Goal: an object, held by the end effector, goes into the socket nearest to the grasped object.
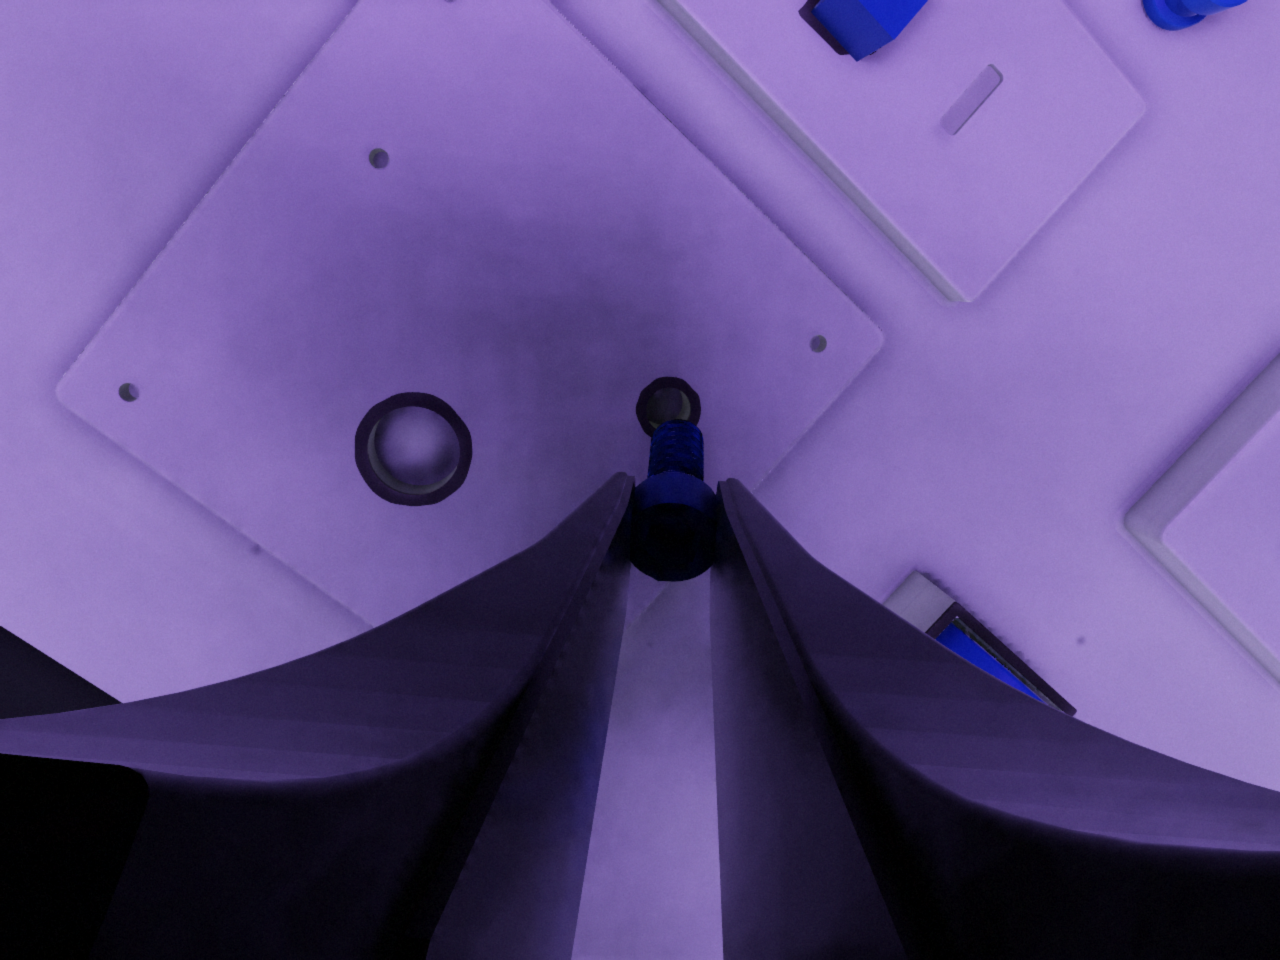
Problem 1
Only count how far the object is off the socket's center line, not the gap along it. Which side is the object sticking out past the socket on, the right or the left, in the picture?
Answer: left
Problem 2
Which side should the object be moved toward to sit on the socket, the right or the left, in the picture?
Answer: right
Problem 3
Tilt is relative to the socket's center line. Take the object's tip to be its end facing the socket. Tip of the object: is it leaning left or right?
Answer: Right.
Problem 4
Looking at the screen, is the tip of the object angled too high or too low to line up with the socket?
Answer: Too high
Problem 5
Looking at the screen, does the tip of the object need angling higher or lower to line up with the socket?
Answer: Lower
